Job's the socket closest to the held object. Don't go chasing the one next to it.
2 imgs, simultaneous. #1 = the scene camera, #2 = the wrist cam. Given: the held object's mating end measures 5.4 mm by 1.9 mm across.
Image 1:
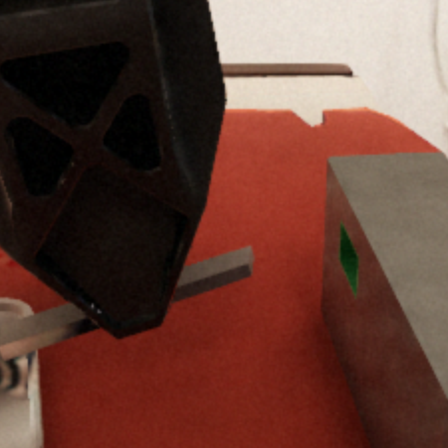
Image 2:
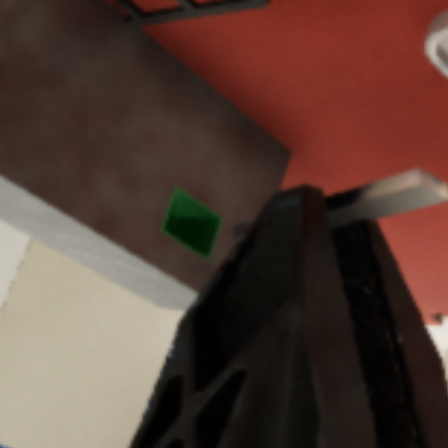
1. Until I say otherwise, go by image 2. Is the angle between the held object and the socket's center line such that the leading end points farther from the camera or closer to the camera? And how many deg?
Farther, 3°

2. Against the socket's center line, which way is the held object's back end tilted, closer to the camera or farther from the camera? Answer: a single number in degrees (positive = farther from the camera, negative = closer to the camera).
-3

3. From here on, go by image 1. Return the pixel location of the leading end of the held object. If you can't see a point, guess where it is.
[256, 257]

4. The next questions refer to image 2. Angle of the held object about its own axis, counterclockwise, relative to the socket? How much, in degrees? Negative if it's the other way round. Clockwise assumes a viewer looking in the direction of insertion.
9

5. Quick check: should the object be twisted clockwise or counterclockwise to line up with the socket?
clockwise

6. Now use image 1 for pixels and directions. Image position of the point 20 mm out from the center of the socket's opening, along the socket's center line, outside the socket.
[200, 271]

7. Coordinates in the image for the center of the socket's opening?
[348, 258]

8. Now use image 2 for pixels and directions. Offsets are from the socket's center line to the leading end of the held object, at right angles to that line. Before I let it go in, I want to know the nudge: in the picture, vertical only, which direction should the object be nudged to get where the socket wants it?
Up

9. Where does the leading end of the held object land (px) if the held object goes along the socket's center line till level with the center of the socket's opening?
[173, 236]

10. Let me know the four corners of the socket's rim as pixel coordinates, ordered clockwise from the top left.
[177, 189], [220, 218], [207, 257], [163, 229]

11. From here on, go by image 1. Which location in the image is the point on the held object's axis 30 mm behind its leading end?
[10, 337]

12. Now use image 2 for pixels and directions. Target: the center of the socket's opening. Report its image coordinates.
[192, 224]

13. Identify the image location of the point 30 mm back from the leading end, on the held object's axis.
[429, 187]

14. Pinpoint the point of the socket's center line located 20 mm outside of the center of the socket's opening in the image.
[300, 228]

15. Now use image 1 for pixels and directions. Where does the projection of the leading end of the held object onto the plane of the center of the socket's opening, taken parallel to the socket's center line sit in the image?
[354, 249]

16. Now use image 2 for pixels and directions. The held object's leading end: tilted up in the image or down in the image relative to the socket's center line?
Down

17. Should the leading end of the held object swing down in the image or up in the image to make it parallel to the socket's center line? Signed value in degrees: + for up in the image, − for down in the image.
13

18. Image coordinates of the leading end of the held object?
[241, 240]

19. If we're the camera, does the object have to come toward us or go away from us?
away from us

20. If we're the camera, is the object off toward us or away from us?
toward us

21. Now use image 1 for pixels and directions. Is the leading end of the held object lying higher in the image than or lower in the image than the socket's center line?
Higher

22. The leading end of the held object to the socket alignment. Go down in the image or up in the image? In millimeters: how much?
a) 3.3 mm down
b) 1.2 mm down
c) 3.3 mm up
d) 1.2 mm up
b
